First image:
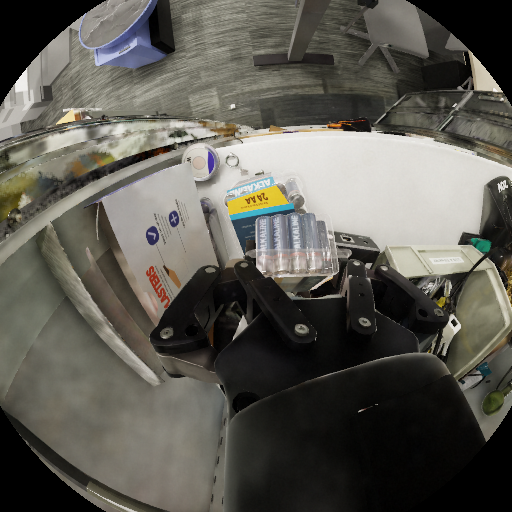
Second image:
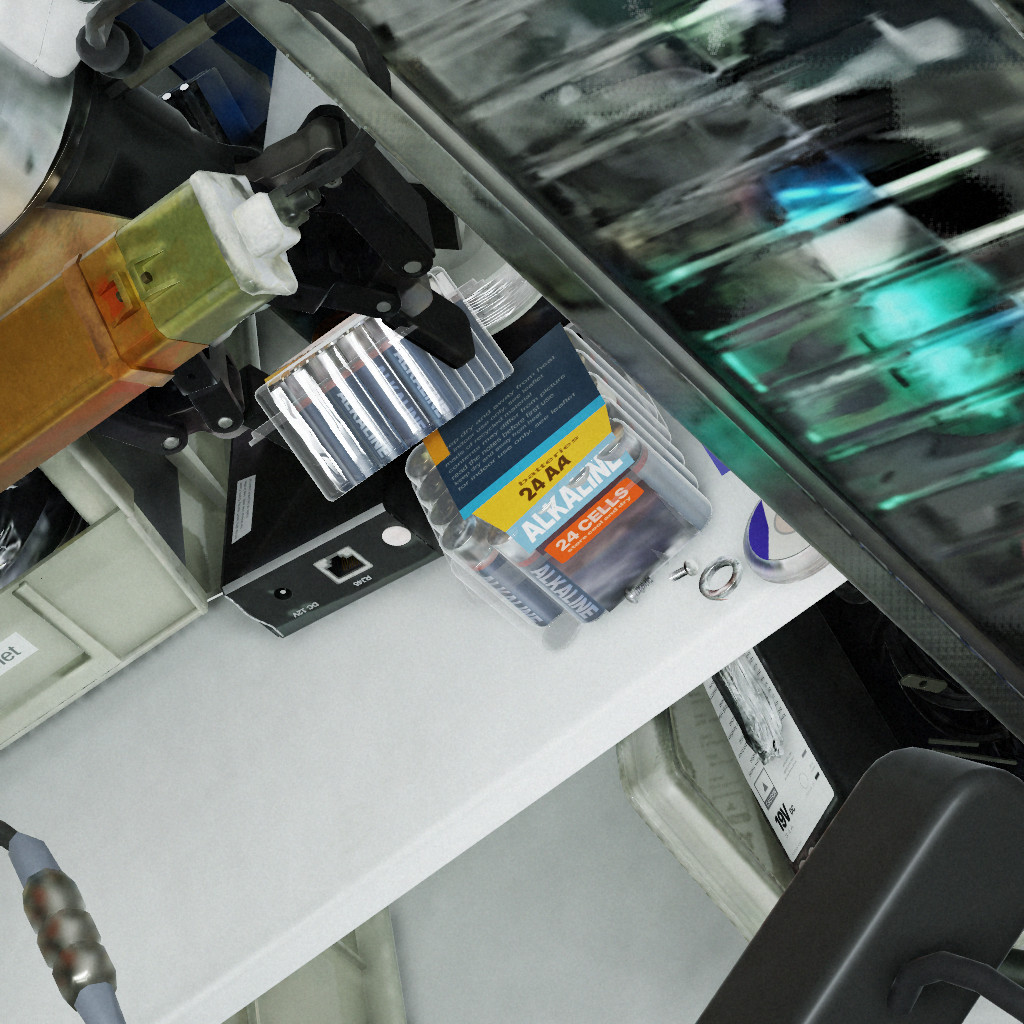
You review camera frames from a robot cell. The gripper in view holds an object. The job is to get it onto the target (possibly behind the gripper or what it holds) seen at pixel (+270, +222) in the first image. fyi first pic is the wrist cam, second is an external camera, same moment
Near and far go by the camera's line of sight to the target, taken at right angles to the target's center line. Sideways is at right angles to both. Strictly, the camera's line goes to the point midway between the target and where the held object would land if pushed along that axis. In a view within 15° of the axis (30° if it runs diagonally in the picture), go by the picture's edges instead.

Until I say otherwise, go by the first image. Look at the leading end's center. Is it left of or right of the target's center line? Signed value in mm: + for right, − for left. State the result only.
16.4
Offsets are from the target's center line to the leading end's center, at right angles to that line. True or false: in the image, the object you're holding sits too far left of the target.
False
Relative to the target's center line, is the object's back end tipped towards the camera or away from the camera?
away
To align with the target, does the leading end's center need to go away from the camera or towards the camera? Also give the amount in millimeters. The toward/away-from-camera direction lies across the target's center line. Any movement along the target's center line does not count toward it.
away, 1.3 mm
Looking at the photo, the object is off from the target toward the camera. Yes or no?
Yes
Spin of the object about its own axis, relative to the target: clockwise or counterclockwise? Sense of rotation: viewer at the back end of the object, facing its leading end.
clockwise
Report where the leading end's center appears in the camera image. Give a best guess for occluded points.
[289, 232]
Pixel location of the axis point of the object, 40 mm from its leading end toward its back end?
[292, 279]
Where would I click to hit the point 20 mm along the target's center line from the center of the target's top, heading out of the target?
[269, 232]
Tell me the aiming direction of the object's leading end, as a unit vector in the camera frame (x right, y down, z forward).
[-0.01, -0.94, 0.33]
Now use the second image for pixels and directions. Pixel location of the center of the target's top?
[508, 446]
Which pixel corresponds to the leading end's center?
[424, 436]
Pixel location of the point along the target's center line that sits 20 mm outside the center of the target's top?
[470, 412]
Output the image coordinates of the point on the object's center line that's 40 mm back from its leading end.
[351, 334]
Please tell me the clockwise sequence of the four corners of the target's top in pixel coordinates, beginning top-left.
[398, 459], [559, 317], [625, 433], [456, 579]
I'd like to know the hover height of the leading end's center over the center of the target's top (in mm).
23.9 mm
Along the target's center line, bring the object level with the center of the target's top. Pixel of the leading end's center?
[470, 477]
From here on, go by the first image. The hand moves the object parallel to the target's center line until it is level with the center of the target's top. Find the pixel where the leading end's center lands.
[287, 220]
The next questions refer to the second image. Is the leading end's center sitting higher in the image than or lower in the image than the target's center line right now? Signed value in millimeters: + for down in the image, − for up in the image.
15.7
